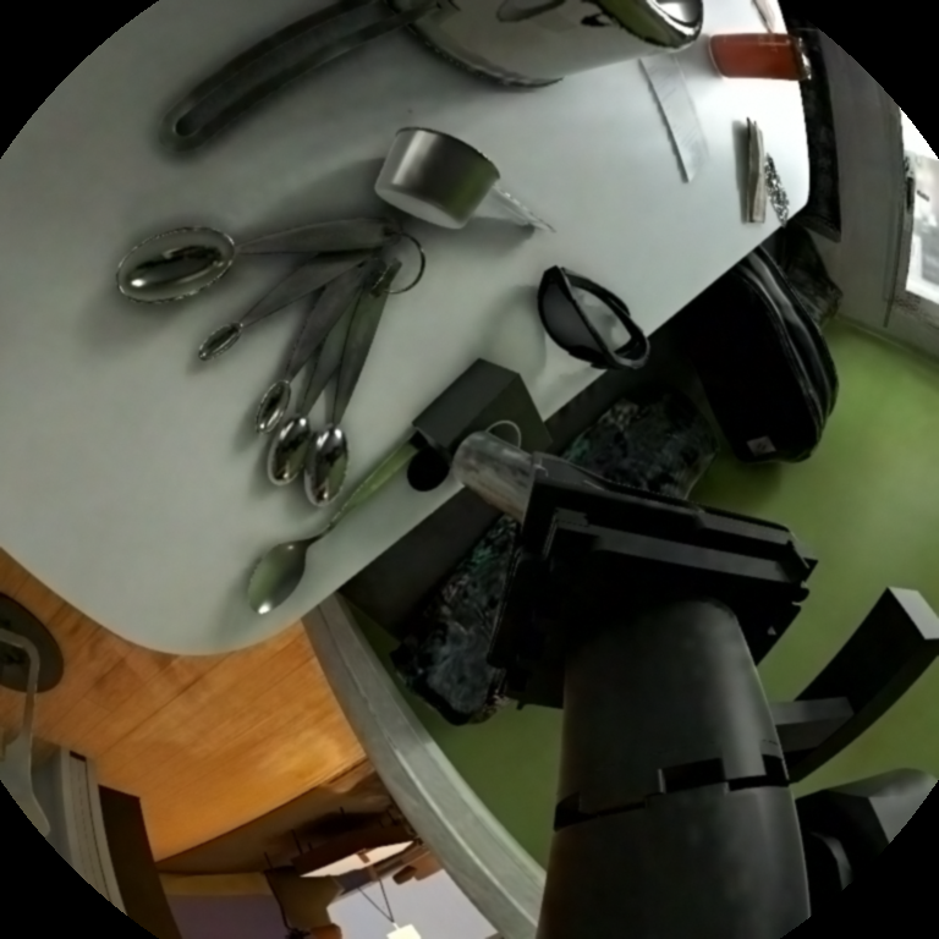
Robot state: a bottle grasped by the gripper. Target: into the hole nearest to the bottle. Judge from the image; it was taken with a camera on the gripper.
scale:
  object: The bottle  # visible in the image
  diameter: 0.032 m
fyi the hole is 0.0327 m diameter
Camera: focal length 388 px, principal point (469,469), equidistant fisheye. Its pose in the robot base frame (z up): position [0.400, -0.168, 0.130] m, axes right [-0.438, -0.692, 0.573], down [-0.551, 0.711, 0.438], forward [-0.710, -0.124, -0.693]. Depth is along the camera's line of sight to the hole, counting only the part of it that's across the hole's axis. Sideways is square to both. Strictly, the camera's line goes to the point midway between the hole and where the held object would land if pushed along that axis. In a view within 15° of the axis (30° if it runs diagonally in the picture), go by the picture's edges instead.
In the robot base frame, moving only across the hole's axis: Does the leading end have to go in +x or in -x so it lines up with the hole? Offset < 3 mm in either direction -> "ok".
-x

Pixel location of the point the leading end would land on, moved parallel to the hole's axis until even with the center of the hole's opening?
(471,455)

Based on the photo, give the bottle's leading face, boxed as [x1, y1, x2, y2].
[452, 430, 494, 483]

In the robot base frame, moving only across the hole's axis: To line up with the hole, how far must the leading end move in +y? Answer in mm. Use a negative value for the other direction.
-15

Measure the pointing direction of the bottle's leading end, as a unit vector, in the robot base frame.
[0.07, 0.08, -0.99]

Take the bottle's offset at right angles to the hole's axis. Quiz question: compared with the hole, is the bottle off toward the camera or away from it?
Toward it

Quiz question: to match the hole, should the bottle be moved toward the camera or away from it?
Away from it

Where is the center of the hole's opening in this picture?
(498,448)

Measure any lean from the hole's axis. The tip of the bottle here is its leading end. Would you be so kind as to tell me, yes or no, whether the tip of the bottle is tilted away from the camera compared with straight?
No

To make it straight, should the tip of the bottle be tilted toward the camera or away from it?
The tip should be tilted 5.4° away from the camera.

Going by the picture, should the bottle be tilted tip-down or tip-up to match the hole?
tip-up

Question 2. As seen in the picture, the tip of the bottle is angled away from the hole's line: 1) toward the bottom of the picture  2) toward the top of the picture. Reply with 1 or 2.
1

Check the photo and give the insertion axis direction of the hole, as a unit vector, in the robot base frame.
[0.00, 0.00, -1.00]

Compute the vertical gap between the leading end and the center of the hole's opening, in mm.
3 mm

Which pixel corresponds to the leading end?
(474,457)

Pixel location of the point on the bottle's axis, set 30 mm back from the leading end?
(513,481)

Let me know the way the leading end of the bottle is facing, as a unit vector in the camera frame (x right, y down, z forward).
[-0.66, -0.42, 0.63]

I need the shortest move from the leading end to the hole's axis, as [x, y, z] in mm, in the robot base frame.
[-11.7, -15.4, 0.0]

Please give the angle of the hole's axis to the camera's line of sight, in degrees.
47.9°

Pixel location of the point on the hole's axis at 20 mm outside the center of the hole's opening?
(520,463)

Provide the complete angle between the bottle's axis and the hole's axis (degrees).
6.4°
